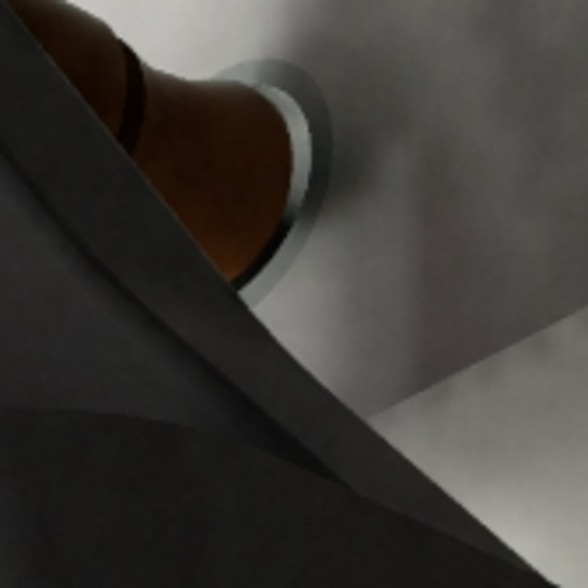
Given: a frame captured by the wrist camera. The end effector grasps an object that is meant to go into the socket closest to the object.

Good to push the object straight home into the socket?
Not yet. Tilt the object's rear end 4° up in the image and 4° farther from the camera, pivoting on its leading end. Shift the object 5.2 mm farther from the camera. Then guide it straight in.

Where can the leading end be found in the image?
(221, 192)

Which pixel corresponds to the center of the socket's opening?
(221, 196)

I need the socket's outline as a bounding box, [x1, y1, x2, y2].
[137, 85, 310, 309]

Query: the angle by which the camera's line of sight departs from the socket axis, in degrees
52°

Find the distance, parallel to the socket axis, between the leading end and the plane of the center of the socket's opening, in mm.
4.1 mm

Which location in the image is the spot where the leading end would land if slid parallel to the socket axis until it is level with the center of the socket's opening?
(284, 226)
